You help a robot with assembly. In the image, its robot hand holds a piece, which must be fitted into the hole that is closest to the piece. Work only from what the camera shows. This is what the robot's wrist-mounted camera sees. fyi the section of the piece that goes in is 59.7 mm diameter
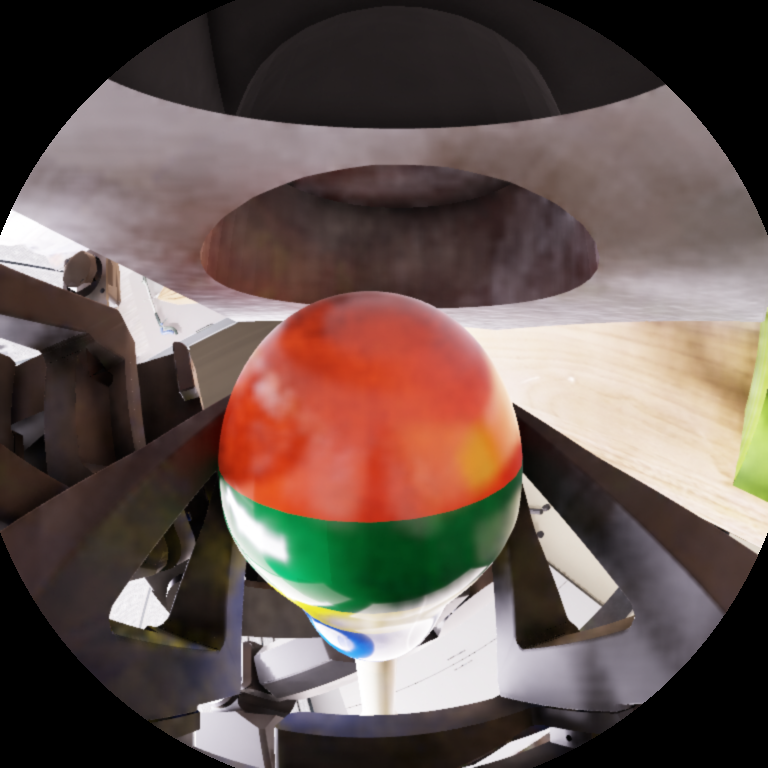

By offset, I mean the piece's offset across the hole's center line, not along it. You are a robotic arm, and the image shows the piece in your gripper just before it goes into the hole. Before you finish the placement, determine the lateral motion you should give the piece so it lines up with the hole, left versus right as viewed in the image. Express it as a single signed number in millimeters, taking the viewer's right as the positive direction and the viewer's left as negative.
+5.4 mm

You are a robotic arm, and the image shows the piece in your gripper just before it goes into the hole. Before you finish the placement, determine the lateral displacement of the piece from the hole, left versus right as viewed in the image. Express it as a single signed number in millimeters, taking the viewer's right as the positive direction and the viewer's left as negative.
-5.4 mm

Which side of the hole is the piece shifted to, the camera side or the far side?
The far side, 7.5 mm.

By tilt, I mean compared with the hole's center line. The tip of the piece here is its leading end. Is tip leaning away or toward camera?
away
